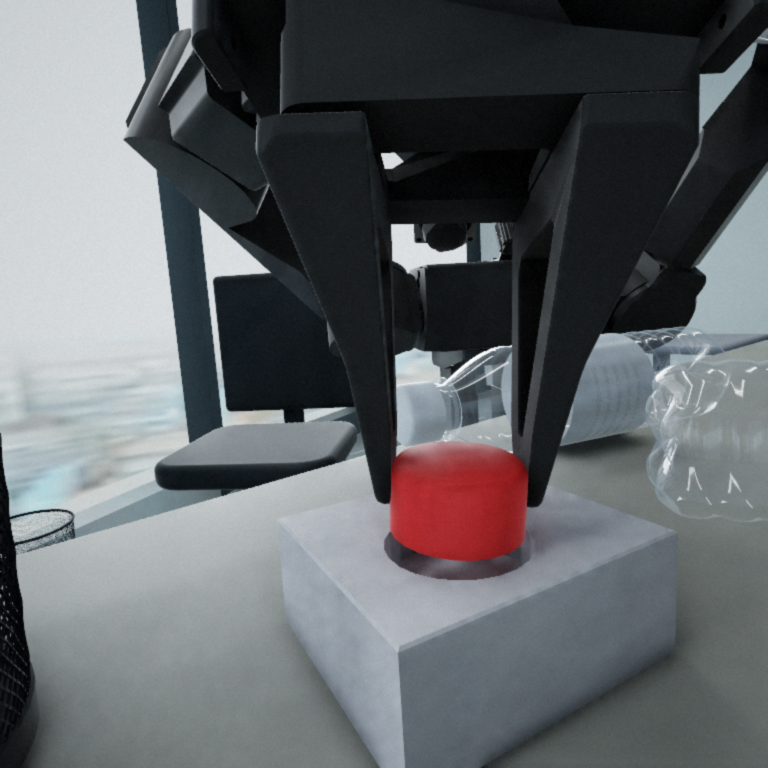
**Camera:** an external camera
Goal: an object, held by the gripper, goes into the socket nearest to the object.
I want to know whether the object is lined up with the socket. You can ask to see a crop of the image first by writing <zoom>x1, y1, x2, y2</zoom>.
<zoom>350, 410, 610, 670</zoom>
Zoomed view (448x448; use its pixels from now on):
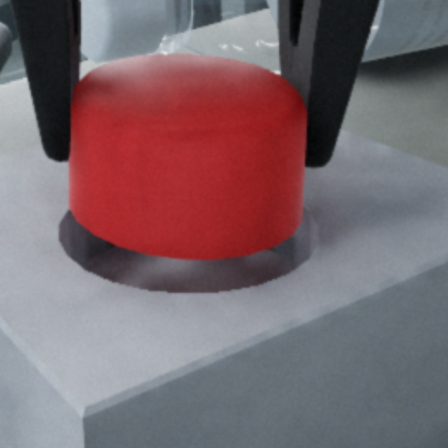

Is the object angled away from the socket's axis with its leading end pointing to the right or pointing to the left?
left

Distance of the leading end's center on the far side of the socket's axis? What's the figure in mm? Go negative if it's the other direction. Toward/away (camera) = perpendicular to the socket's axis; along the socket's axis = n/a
0.6

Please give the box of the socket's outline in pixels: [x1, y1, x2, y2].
[58, 174, 318, 293]

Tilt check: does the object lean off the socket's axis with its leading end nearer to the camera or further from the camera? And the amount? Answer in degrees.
1 deg further

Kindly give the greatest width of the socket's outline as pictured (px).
261

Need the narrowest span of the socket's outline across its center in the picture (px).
119

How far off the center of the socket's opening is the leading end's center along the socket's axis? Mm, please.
3.3 mm

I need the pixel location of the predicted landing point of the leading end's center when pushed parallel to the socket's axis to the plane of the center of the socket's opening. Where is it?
[184, 223]

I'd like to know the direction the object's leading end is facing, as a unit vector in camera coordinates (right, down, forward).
[0.00, 0.98, 0.18]

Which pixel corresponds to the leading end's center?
[183, 200]

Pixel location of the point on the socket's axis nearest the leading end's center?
[185, 202]
